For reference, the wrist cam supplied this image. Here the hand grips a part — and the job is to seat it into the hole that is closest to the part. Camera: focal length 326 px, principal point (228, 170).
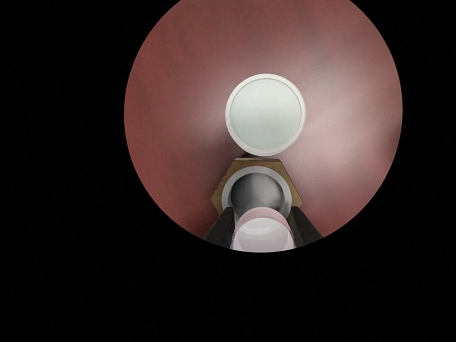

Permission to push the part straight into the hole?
No. Swing the part's back end 3° down in the image, pivoting on its leading end. Move the part 3 mm left and 14 mm up in the image. Then push it straight in.

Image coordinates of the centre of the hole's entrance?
(256, 200)

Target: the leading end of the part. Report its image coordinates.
(262, 234)

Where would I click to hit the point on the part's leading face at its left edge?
(235, 233)

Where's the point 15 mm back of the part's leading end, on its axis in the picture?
(262, 242)

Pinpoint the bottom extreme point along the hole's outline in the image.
(256, 228)

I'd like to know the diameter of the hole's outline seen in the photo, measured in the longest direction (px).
57

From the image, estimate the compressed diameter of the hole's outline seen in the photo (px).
56

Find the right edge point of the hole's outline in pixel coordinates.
(285, 201)

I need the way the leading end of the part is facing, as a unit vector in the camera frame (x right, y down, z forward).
[0.09, -0.03, 1.00]

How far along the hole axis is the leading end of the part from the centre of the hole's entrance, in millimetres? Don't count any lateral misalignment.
Can't tell exactly when looking along the axis: probably 0 to 14 mm. A look from the side would help.

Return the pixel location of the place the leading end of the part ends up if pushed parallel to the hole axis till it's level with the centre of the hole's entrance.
(262, 228)
